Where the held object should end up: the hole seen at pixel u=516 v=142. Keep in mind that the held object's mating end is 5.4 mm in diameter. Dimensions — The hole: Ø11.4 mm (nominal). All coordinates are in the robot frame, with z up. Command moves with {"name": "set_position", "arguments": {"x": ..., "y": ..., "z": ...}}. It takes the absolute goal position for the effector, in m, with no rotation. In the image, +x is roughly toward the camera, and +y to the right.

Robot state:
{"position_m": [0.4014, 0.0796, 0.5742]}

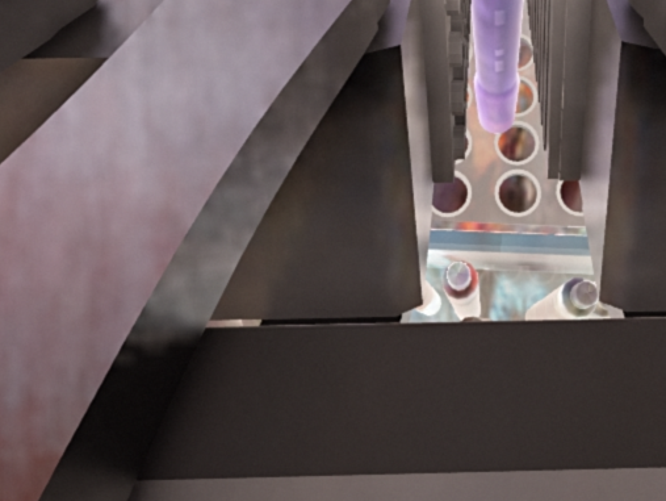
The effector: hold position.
{"name": "set_position", "arguments": {"x": 0.4014, "y": 0.0796, "z": 0.5742}}
